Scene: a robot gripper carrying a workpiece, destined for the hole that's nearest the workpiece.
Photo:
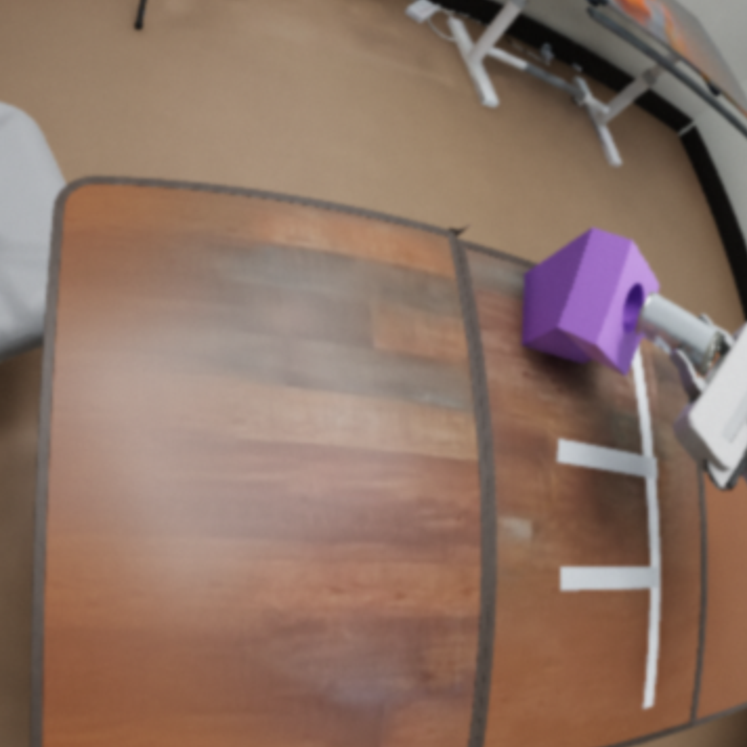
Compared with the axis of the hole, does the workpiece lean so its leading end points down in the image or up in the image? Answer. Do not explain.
up
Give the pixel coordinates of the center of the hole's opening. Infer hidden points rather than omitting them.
(633, 308)
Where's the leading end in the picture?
(645, 313)
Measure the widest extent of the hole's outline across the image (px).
51
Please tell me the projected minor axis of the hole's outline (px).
19
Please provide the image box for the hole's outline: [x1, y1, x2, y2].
[622, 283, 643, 333]
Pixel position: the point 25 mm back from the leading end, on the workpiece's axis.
(664, 324)
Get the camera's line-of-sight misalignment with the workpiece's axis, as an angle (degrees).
75
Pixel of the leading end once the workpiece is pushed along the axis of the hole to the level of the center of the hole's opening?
(633, 307)
